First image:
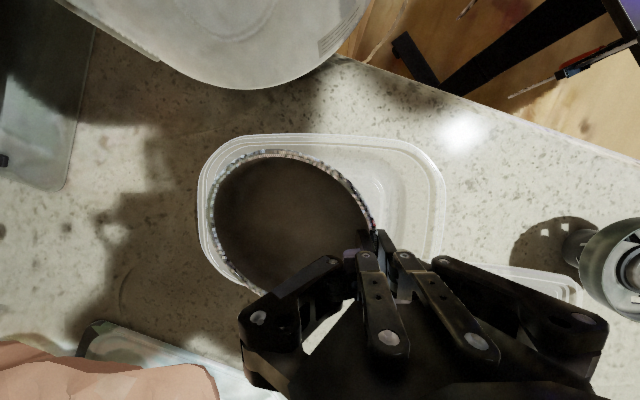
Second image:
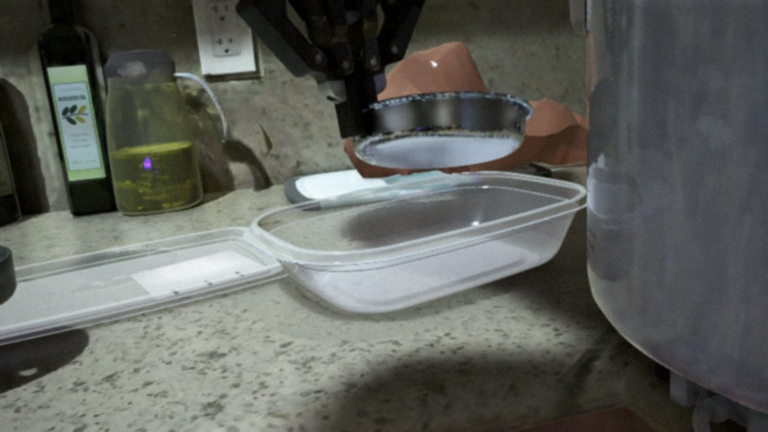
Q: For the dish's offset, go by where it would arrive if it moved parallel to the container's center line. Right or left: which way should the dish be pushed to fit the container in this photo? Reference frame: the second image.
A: It should be pushed to the left.
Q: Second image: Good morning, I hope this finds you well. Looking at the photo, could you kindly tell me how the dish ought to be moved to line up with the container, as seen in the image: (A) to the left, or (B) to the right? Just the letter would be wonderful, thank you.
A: A
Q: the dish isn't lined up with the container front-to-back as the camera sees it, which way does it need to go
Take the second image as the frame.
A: forward, toward the camera
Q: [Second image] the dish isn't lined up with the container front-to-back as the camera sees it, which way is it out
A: back, away from the camera
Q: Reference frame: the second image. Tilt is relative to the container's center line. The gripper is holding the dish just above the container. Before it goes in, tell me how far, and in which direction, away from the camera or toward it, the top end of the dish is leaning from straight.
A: 19 degrees, away from the camera
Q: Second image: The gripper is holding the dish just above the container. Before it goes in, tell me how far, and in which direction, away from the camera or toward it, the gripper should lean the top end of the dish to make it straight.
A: 19 degrees, toward the camera
